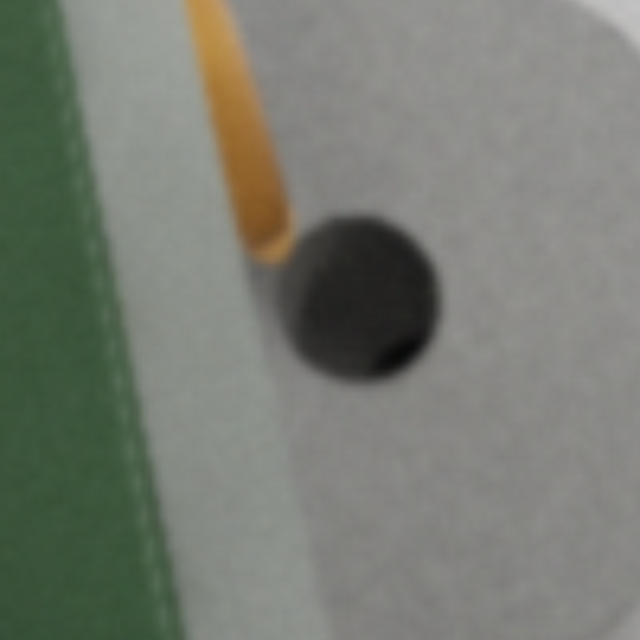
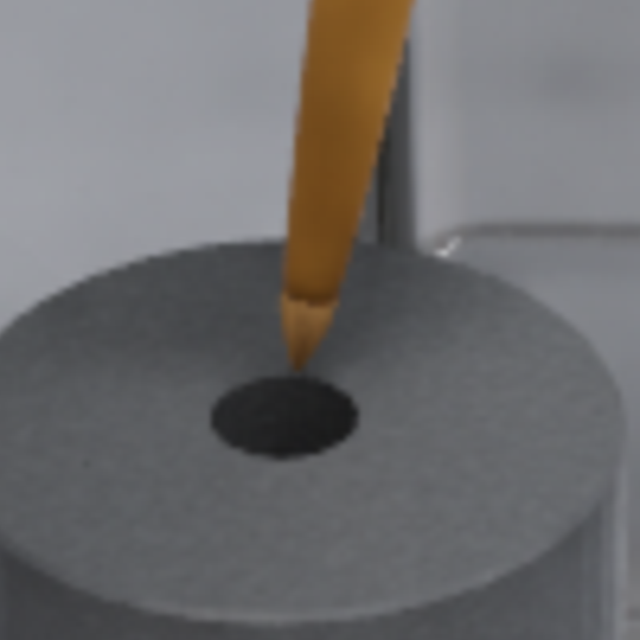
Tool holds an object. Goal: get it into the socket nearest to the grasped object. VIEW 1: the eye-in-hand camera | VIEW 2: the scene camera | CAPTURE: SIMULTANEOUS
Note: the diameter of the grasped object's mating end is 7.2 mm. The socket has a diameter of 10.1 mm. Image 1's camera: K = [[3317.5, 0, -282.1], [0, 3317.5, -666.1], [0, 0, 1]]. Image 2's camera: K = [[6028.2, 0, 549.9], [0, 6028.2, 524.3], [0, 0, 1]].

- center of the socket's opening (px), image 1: [356, 298]
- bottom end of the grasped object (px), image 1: [280, 262]
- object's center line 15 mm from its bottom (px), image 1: [228, 152]
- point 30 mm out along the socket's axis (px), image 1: [272, 168]
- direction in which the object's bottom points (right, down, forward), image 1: [0.32, 0.63, 0.71]
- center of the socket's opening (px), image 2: [284, 417]
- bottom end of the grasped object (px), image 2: [296, 372]
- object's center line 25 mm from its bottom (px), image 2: [353, 48]
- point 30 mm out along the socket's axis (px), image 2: [274, 36]
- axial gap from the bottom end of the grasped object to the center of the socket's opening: 0.3 mm
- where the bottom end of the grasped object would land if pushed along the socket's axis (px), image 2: [296, 376]
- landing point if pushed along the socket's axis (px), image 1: [281, 263]
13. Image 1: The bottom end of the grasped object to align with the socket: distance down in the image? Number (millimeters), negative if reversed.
2.4
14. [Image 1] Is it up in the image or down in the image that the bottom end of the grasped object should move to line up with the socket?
down
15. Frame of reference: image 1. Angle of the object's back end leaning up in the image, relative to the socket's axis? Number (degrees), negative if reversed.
11
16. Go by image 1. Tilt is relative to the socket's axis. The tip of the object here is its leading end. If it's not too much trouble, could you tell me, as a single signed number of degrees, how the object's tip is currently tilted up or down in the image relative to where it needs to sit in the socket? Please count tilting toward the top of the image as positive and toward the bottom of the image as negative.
-11°
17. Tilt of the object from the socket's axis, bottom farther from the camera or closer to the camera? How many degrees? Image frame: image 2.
closer, 5 degrees
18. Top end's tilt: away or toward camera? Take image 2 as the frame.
away
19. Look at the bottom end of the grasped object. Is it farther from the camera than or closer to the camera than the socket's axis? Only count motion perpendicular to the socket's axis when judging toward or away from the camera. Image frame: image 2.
farther
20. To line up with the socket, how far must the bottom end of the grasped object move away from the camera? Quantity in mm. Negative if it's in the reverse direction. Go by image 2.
-5.0
